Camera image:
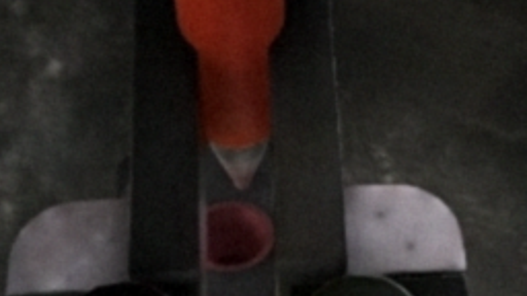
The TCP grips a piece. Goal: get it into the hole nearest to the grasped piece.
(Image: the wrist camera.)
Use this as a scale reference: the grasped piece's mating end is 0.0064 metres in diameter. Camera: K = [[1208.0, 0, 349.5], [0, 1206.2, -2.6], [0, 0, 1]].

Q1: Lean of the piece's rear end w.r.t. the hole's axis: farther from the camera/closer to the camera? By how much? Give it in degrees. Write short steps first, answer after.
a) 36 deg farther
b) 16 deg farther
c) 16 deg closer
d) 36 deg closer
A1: If it were straight, the piece would be seen about 42° from end-on
It's seen about 26° from end-on
Its rear end leans 42 - 26 = 16° closer to the camera, so its leading end points farther from the camera
Answer: c
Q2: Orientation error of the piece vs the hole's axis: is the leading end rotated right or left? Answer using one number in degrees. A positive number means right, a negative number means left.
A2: 1
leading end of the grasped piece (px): [242, 185]
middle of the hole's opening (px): [230, 235]
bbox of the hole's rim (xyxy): [192, 206, 267, 265]
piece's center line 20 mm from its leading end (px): [237, 116]
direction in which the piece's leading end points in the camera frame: [-0.04, 0.57, 0.82]
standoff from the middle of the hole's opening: 10.6 mm
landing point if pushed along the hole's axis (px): [244, 234]
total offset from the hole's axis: 2.1 mm
